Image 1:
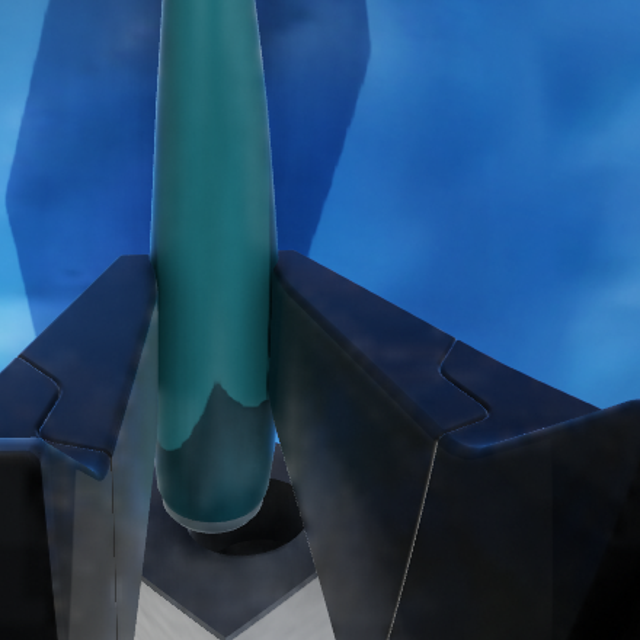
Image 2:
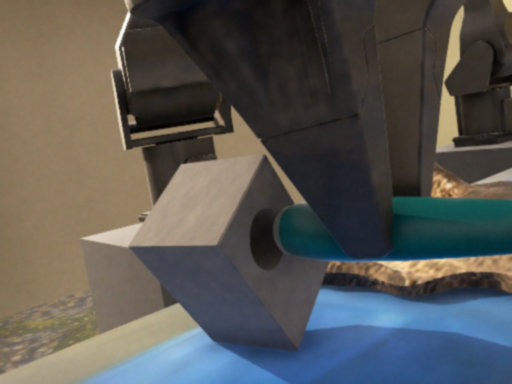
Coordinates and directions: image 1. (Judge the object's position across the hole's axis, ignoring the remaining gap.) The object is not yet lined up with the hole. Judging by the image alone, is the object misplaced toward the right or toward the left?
Toward the left
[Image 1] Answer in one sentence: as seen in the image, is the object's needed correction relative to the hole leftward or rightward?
Its needed correction is rightward.
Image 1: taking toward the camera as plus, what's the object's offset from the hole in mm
+1 mm
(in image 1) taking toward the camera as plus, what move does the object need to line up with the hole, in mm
-1 mm
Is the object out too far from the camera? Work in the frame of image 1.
No
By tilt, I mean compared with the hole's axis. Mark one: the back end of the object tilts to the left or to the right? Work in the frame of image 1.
right
